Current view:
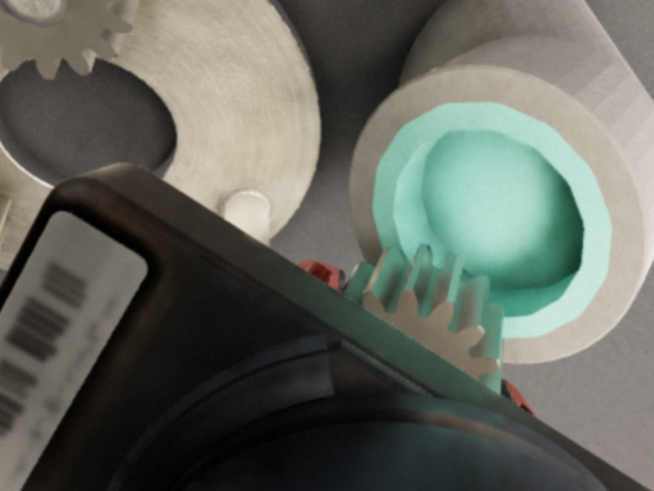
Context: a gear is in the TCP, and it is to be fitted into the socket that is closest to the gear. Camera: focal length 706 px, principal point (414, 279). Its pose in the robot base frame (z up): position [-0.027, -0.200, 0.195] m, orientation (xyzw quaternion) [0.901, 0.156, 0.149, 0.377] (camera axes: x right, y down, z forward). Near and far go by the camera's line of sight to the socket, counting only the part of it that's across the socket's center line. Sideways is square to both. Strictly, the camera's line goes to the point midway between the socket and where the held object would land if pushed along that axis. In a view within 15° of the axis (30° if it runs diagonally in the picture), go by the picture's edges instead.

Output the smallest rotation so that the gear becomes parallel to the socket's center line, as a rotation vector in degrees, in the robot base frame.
[10, -15, 9]

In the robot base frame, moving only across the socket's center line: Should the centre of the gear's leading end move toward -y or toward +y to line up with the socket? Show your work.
Move to the right ≈ -4.3 mm, along [0.76, -0.15, 0.63]
Move further from the camera ≈ -26.6 mm, along [-0.12, -0.99, -0.10]
y: -4.3 × -0.15 + -26.6 × -0.99 = 27.0 mm
So: +y

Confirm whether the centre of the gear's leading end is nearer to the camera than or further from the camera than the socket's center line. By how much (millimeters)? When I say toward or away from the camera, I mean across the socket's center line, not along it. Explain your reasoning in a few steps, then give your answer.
Leading end at (419, 321), socket at (483, 228)
Gap along the axis ≈ 9.7 mm
Pushed straight in, it lands at (436, 303)
Its miss has a component of 85.9 px further from the camera
Scale that way ≈ 3.23 px/mm
Offset = 85.9 / 3.23 = 26.6 mm
So: 26.6 mm further

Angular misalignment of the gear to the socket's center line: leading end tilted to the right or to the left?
Left

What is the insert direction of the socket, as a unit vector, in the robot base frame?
[0.64, 0.00, -0.77]

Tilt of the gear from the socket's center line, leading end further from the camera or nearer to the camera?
Further

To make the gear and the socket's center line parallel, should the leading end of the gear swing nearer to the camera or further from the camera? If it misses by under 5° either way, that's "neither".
Nearer

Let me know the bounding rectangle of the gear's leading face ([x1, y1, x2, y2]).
[336, 243, 504, 392]

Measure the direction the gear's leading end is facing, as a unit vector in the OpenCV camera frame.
[0.14, -0.42, 0.90]
